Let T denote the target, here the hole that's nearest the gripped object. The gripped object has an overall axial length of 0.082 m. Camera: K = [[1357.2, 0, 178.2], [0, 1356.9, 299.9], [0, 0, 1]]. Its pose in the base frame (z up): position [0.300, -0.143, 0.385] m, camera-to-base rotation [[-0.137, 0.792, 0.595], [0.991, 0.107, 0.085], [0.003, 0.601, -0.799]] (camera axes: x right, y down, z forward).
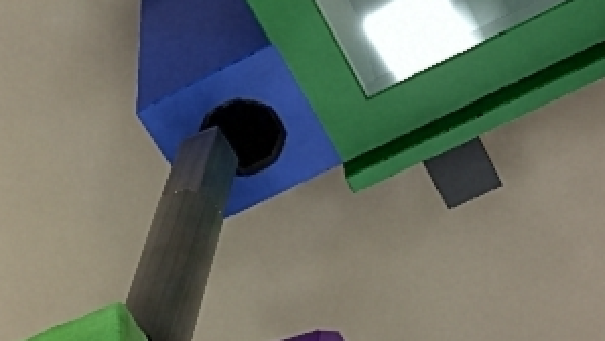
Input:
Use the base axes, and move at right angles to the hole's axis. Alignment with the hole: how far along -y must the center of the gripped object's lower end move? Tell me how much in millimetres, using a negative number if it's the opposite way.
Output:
-5.7

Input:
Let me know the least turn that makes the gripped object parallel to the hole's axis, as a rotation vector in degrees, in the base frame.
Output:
[-10, -6, 0]

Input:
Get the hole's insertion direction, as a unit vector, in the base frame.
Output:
[0.00, 0.00, -1.00]

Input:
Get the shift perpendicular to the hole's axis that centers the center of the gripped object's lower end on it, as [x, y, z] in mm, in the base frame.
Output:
[0.4, 5.7, 0.0]

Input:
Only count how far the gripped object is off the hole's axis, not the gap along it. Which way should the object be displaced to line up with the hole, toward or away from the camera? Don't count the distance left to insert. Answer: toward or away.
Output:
away

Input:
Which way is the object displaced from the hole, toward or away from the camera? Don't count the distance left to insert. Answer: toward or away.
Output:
toward

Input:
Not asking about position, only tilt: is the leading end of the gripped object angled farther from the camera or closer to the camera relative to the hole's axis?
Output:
Closer

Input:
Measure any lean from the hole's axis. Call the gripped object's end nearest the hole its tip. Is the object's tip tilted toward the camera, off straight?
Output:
Yes.

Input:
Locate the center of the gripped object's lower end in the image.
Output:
(211, 143)

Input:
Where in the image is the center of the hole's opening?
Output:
(241, 138)

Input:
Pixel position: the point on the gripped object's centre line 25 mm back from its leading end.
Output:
(185, 229)

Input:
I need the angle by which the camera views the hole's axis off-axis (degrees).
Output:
30

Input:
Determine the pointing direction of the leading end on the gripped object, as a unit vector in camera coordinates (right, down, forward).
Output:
[0.19, -0.65, 0.74]

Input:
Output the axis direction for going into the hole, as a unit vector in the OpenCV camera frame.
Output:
[0.00, -0.60, 0.80]

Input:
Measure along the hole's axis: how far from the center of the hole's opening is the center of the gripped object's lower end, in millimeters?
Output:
3.9 mm

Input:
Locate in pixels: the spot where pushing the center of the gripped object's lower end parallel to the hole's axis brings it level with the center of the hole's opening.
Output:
(211, 132)
